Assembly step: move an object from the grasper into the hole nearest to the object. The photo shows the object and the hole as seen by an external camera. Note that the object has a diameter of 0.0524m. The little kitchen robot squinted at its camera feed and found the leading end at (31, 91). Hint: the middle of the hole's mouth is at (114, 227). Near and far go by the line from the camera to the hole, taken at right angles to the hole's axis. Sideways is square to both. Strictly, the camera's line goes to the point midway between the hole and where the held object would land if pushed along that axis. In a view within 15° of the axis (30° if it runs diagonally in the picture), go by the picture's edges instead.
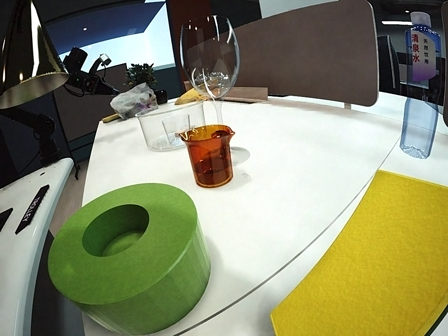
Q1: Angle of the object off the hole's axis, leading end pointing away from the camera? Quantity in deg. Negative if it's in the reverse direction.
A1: -4
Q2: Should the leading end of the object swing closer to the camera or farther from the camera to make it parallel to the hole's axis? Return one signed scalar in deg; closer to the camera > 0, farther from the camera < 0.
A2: -4
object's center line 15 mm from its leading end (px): (27, 68)
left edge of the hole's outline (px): (83, 247)
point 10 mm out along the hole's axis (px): (107, 216)
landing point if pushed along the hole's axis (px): (88, 229)
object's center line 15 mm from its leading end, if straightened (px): (27, 68)
